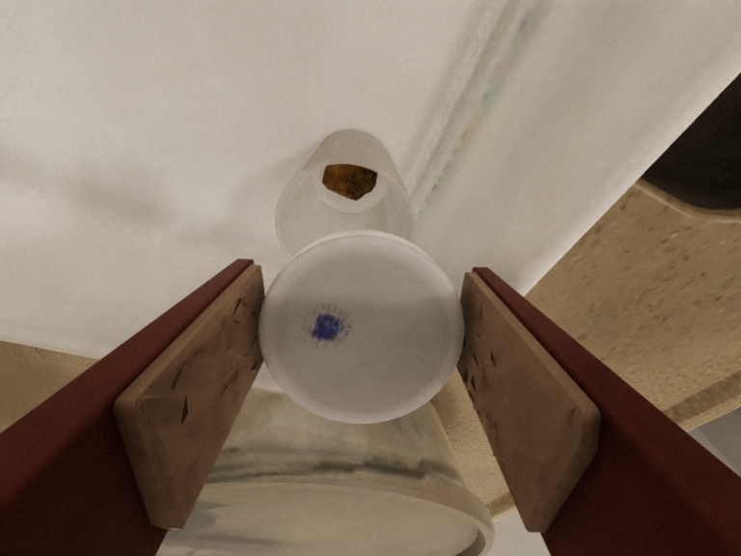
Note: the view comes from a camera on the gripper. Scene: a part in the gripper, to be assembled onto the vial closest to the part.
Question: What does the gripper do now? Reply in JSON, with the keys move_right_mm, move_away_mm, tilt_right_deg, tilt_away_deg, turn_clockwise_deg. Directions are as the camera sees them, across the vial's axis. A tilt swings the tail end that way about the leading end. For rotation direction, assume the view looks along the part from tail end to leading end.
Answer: {"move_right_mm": -5.5, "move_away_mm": -10.4, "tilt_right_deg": 1, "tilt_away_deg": 21, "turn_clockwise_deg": 0}

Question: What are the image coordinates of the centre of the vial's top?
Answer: (345, 232)

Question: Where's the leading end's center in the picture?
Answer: (362, 321)

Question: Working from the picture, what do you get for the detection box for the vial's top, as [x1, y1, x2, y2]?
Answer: [273, 159, 415, 287]

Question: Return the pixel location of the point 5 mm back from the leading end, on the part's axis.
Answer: (362, 331)

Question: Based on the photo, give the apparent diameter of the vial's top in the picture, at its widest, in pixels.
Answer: 142 px

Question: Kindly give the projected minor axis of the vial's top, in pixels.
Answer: 127 px

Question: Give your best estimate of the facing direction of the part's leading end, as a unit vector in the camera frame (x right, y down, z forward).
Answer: [-0.03, -0.27, 0.96]

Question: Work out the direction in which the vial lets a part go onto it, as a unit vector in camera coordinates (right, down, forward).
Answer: [-0.02, -0.59, 0.80]

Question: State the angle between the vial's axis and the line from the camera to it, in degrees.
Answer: 27.8°

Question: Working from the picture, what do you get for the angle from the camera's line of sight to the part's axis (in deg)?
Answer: 24.1°

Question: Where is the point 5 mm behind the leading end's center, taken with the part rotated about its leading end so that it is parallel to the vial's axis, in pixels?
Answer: (362, 337)

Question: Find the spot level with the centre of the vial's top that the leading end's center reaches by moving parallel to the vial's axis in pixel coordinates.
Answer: (362, 263)
